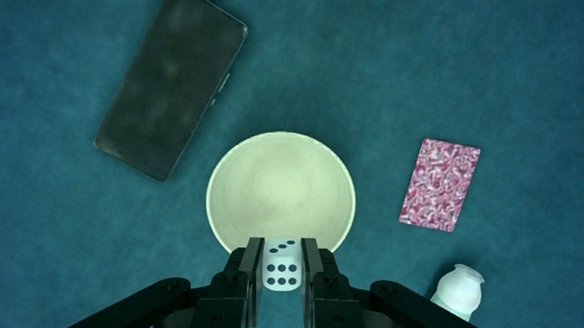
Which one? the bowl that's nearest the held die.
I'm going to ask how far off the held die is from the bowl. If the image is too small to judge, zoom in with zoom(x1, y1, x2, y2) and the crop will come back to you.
zoom(140, 18, 450, 328)
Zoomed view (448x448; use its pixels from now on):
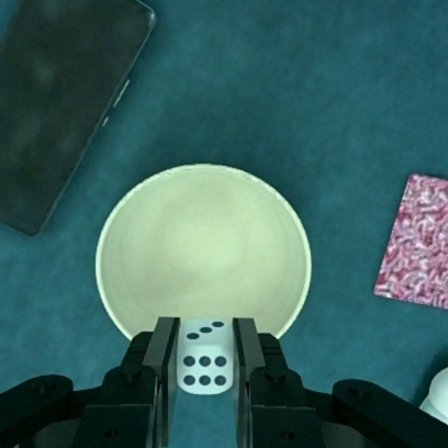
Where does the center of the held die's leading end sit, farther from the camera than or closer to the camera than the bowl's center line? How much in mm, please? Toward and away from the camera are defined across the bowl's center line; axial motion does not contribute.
closer, 12.0 mm
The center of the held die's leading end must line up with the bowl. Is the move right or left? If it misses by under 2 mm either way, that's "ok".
ok
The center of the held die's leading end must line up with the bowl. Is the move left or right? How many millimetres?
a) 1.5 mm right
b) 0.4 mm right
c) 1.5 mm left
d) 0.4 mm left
c
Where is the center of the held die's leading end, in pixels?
[205, 340]
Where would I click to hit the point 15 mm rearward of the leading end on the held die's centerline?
[205, 365]
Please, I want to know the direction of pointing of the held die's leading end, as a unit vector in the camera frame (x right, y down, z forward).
[-0.03, -0.26, 0.97]
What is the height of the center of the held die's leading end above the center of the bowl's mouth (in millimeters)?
95.3 mm
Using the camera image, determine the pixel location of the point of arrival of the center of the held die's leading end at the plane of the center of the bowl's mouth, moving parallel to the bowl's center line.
[207, 250]
